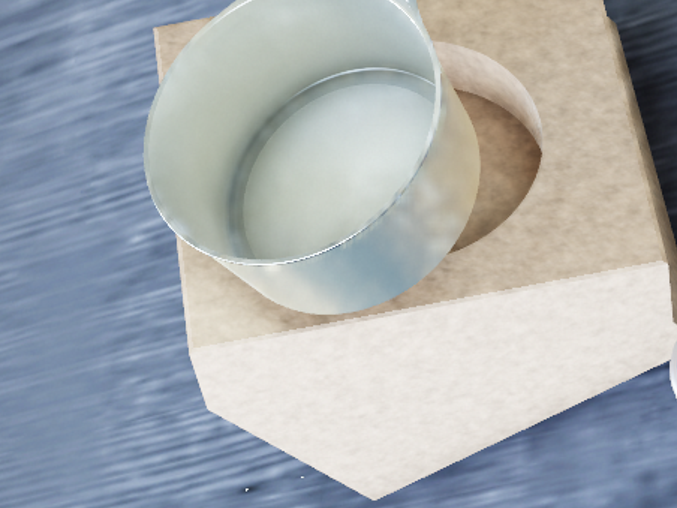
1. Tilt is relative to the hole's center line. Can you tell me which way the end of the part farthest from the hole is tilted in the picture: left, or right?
Left
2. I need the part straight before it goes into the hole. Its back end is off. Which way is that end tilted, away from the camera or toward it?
Toward the camera.
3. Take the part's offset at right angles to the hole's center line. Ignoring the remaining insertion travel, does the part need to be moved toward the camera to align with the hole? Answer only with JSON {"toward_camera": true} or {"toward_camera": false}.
{"toward_camera": false}
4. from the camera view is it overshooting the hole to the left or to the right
to the left
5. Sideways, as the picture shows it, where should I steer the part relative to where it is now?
Further right
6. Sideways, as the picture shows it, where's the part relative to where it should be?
Too far left
